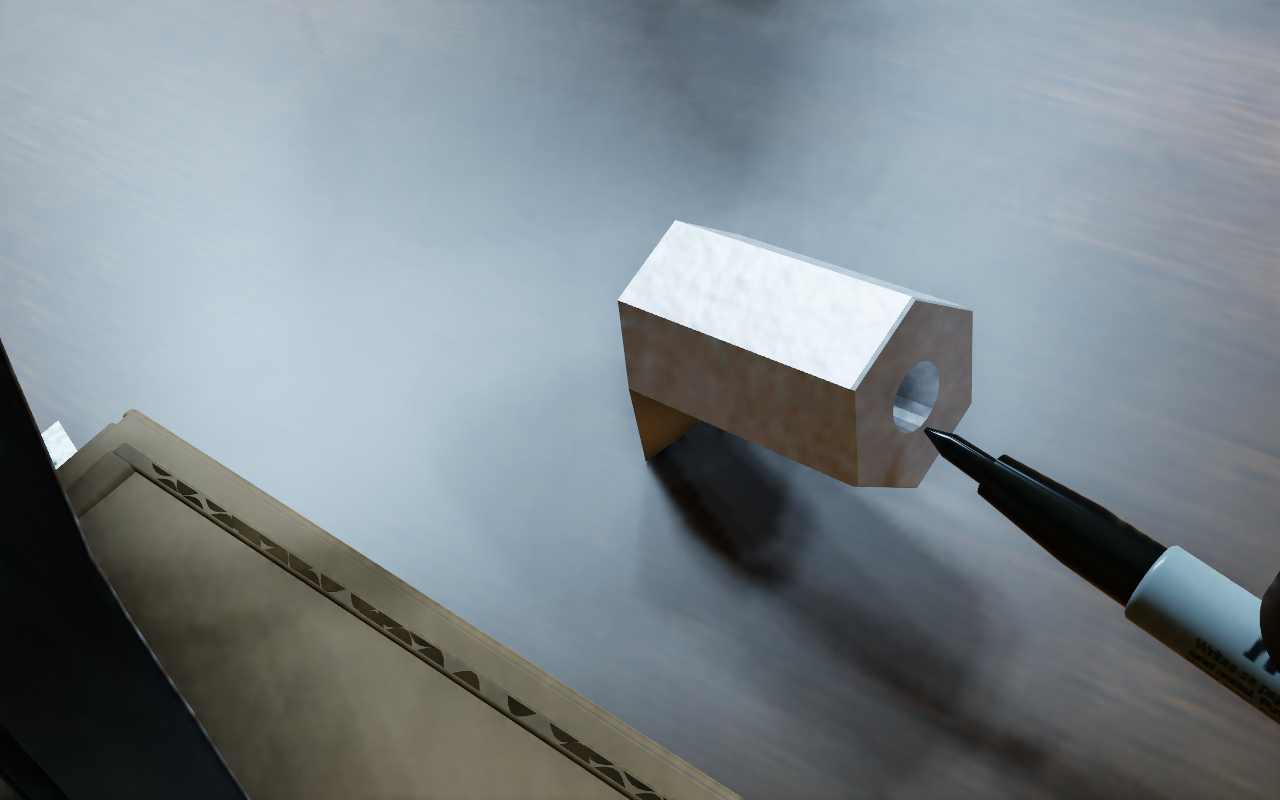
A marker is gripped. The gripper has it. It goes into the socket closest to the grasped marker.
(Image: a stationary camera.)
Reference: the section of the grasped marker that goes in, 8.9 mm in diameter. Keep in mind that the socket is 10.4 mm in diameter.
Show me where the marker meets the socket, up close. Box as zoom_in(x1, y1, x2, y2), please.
zoom_in(780, 240, 1100, 560)
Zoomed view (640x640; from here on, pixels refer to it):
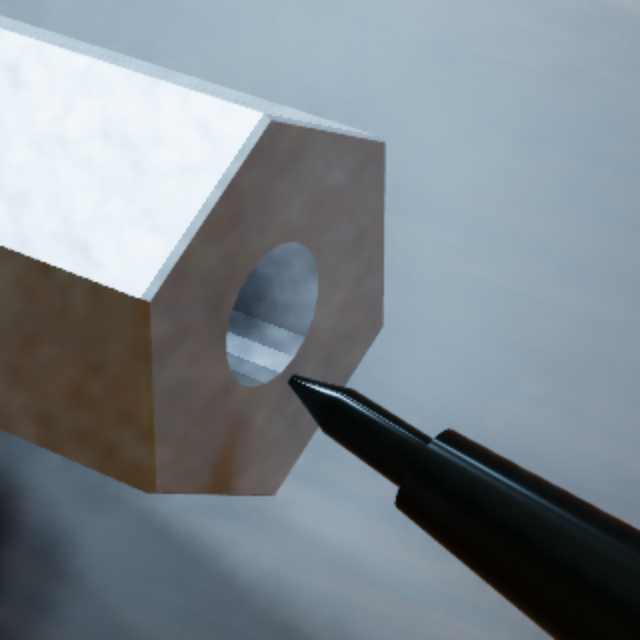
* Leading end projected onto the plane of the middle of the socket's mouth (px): [250, 363]
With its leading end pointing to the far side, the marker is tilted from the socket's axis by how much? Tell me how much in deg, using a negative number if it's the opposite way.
-12
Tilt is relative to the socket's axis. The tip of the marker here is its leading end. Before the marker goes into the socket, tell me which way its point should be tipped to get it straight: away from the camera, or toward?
Away
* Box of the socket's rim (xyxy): [226, 242, 317, 386]
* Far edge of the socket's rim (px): [309, 329]
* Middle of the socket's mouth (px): [273, 314]
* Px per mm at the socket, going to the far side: 7.5
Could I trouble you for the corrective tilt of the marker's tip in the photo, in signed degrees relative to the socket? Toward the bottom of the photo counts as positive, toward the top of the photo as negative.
+12°
